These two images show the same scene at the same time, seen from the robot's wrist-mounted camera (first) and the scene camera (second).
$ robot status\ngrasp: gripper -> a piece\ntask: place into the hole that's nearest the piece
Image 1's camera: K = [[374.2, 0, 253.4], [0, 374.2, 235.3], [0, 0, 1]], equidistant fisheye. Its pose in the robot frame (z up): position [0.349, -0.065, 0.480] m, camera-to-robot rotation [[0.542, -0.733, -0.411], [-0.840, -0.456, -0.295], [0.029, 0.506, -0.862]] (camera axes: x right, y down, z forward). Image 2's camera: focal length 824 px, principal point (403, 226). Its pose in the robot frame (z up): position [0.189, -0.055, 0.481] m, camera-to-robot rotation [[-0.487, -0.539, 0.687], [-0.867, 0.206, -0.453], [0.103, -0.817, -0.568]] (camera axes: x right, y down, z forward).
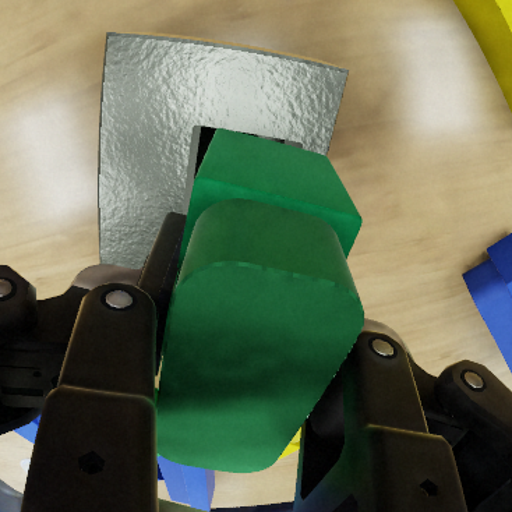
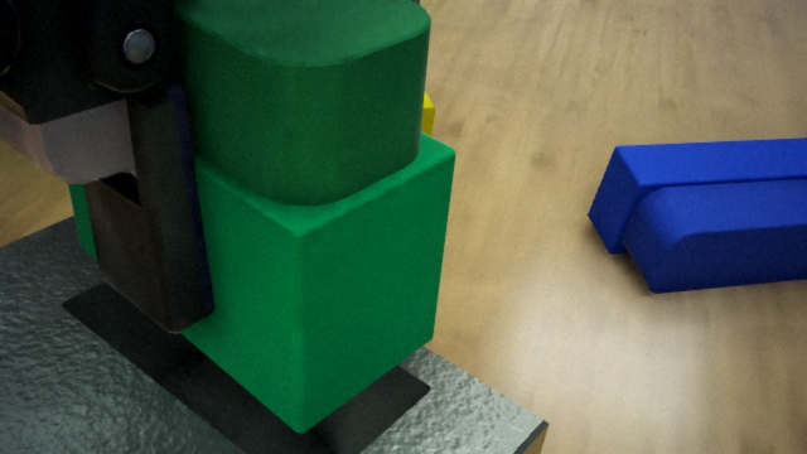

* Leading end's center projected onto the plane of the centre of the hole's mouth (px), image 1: (244, 225)
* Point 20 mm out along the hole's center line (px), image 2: (240, 259)
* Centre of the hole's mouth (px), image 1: (231, 229)
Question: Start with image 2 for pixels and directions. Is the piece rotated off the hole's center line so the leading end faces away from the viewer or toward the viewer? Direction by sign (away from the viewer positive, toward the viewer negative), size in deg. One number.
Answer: 1.0
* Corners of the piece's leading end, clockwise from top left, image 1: (216, 126), (329, 156), (266, 325), (178, 307)
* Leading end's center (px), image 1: (245, 240)
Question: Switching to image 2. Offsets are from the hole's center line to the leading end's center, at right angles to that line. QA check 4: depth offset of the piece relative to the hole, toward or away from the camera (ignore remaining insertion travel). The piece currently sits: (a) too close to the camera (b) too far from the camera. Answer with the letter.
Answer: b
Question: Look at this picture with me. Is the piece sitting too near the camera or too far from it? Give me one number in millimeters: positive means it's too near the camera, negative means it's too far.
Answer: -4.4 mm
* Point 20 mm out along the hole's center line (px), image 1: (229, 264)
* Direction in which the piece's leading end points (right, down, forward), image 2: [-0.07, 0.81, 0.59]
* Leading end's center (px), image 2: (249, 289)
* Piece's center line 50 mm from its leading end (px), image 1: (238, 370)
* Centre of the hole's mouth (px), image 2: (241, 345)
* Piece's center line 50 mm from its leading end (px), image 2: (235, 31)
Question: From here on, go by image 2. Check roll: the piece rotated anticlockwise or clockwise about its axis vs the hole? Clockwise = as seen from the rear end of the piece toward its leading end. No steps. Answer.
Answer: Clockwise
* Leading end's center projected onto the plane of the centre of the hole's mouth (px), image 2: (249, 329)
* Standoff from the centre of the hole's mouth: 9.6 mm
